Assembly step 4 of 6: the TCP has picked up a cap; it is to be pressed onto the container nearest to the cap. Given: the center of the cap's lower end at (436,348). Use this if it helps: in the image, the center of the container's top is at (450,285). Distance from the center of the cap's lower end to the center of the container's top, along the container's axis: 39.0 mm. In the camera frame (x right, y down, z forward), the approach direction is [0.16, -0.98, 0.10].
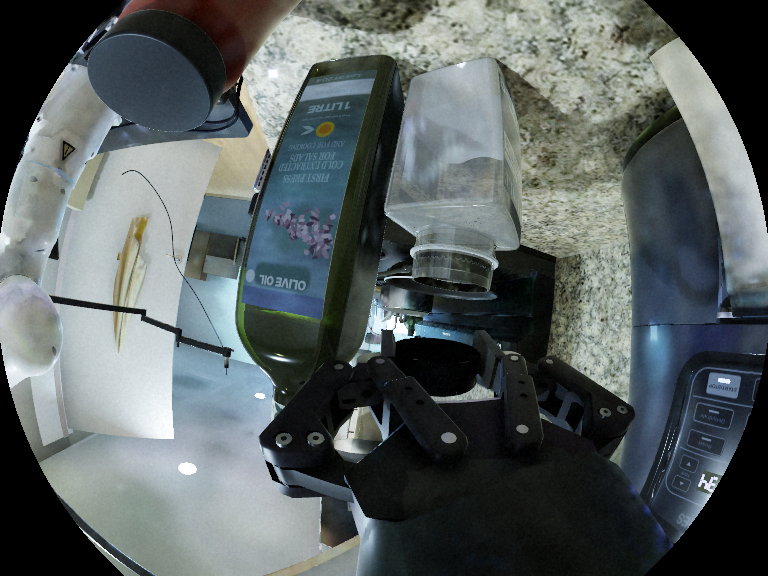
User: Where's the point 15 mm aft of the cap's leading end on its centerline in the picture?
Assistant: (433,371)
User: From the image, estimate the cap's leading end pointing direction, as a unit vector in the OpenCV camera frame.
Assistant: [0.07, -1.00, -0.07]
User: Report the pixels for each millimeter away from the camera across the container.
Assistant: 0.2
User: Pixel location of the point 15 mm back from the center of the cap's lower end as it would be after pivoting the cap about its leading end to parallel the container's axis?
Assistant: (431,372)
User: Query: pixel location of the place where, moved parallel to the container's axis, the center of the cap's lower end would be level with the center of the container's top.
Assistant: (446,285)
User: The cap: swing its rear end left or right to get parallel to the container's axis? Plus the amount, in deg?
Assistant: left, 3°
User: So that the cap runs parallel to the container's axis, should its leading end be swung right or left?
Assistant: right
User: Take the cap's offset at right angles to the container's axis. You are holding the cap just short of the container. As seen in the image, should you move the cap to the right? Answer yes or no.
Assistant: Yes
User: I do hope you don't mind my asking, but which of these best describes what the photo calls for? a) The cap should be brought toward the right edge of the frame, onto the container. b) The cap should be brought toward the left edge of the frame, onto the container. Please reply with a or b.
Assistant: a
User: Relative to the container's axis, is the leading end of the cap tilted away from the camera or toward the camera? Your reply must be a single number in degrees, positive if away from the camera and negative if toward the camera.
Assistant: -11
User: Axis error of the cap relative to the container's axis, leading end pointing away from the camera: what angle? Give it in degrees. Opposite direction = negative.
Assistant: -11
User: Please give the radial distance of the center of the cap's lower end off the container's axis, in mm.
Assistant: 3 mm
